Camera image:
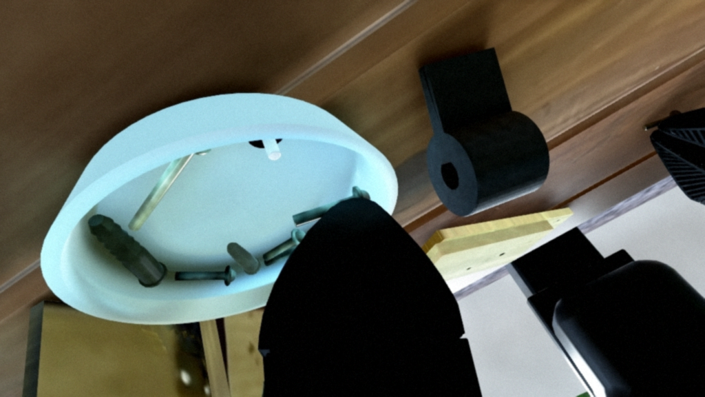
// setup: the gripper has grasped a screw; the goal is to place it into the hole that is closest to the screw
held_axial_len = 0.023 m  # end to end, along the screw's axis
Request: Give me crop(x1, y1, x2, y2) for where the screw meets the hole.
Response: crop(210, 30, 510, 330)
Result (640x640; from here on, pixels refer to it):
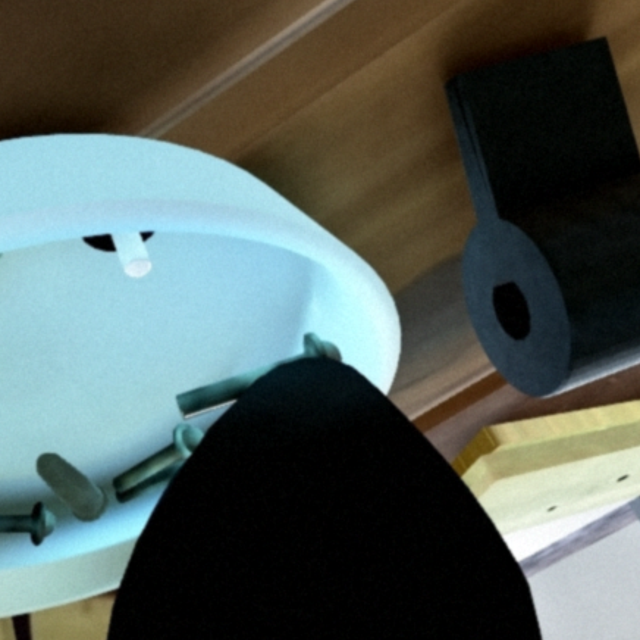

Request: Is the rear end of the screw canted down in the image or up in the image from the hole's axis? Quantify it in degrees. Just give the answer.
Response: 0°

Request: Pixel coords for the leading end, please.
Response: [340, 354]

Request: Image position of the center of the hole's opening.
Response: [510, 309]

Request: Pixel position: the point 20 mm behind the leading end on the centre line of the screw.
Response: [199, 401]

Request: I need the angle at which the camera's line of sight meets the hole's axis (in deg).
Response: 61°

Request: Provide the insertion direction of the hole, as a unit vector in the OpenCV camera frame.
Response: [0.92, -0.31, 0.22]

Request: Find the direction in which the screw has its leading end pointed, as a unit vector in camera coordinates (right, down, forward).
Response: [0.92, -0.31, 0.24]

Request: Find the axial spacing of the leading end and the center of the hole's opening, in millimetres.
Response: 26.5 mm

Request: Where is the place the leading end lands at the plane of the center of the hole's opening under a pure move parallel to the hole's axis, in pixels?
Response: [508, 297]
